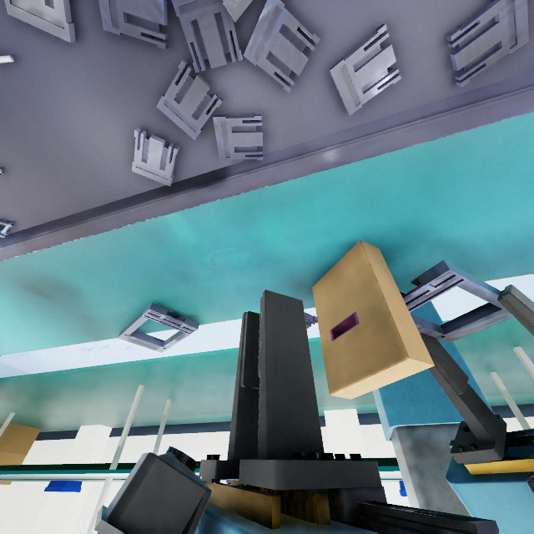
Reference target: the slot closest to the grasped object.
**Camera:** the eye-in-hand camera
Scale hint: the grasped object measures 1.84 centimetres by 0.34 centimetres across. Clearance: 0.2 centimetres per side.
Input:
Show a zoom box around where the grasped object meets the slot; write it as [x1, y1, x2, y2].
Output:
[260, 280, 360, 380]
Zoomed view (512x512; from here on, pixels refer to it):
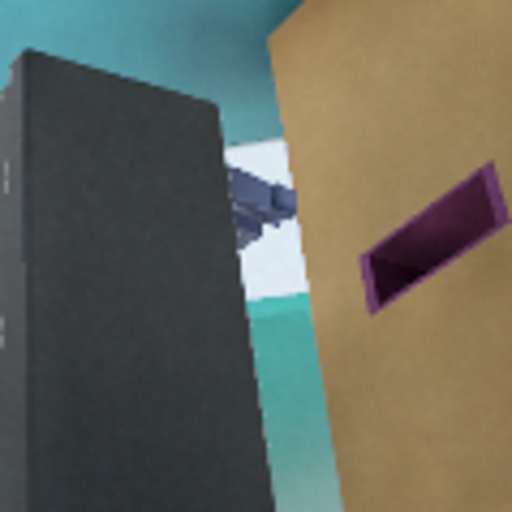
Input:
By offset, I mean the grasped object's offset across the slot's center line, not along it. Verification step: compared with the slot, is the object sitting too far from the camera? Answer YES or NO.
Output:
NO
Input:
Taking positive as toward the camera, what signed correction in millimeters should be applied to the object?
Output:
-2.1 mm
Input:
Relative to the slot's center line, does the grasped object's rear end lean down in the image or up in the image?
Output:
Up
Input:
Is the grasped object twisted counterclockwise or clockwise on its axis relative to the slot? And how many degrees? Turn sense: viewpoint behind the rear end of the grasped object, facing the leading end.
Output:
Clockwise, 6.7 degrees
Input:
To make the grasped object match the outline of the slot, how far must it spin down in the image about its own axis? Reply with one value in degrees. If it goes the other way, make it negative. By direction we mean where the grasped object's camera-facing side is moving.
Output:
-6.7
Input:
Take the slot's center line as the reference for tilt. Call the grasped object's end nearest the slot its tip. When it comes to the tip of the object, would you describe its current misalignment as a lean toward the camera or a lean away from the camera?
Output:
Toward
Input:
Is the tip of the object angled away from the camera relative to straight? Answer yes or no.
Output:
no
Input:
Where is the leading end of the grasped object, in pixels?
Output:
[249, 232]
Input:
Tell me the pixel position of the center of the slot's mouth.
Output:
[428, 240]
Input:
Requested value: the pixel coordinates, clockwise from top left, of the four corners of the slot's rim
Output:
[368, 254], [482, 171], [497, 225], [378, 306]
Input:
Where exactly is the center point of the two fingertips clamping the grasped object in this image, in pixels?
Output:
[56, 145]
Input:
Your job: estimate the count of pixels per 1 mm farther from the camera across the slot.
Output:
5.3
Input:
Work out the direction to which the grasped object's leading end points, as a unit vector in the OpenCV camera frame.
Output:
[0.87, 0.42, 0.25]
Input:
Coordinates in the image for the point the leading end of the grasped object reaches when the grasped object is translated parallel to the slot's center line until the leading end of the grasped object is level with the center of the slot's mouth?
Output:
[430, 285]
